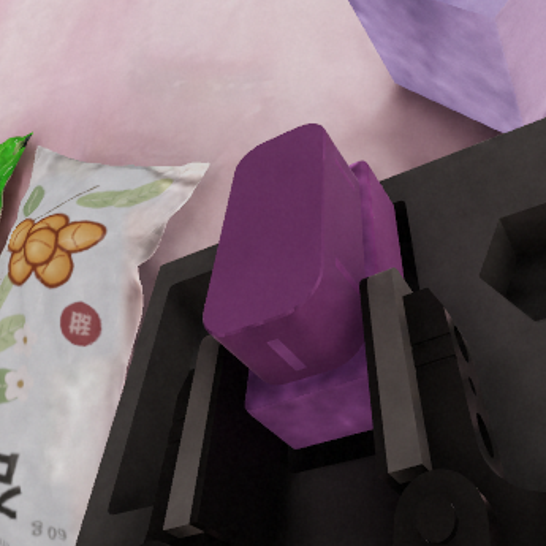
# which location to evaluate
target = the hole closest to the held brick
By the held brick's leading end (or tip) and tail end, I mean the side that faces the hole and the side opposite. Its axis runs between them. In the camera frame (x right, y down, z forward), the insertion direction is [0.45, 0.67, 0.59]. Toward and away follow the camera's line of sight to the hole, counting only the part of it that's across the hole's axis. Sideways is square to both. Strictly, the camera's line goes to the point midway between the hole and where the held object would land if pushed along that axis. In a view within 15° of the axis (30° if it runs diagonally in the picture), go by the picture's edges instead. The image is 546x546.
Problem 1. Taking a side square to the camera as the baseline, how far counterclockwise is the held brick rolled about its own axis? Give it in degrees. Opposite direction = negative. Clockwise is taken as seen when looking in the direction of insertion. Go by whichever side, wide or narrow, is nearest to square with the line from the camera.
-29
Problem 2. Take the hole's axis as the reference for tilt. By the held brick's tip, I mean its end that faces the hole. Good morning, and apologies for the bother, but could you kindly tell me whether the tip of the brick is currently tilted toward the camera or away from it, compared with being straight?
Toward
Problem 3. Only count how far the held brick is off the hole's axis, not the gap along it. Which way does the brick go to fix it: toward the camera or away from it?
Toward the camera, 1.6 mm.
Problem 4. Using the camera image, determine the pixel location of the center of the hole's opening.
(355, 315)
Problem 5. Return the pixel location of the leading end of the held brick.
(349, 307)
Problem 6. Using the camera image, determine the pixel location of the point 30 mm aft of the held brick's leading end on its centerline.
(287, 231)
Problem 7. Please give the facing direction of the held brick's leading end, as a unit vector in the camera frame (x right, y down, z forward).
[0.46, 0.68, 0.56]
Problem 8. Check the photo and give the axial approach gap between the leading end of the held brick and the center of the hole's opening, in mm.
1.5 mm
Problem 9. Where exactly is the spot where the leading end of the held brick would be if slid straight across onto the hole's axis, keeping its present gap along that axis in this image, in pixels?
(352, 312)
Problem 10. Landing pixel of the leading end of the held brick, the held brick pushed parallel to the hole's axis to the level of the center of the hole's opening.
(352, 311)
